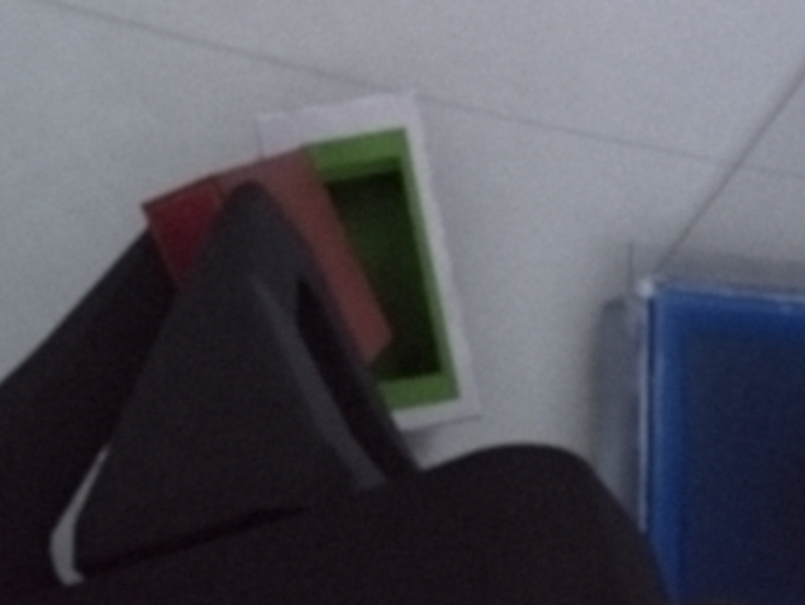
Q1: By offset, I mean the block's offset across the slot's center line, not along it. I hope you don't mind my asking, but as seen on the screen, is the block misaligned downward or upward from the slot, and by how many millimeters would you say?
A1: Upward, 2 mm
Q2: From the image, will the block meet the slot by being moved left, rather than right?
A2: No
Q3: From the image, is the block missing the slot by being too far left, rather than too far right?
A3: Yes
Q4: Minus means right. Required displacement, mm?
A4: -9 mm
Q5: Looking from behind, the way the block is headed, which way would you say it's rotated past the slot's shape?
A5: Counterclockwise.
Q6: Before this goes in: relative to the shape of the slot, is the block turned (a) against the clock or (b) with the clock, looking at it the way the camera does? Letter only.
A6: a
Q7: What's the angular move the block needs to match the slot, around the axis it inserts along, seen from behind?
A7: 12.2 degrees clockwise
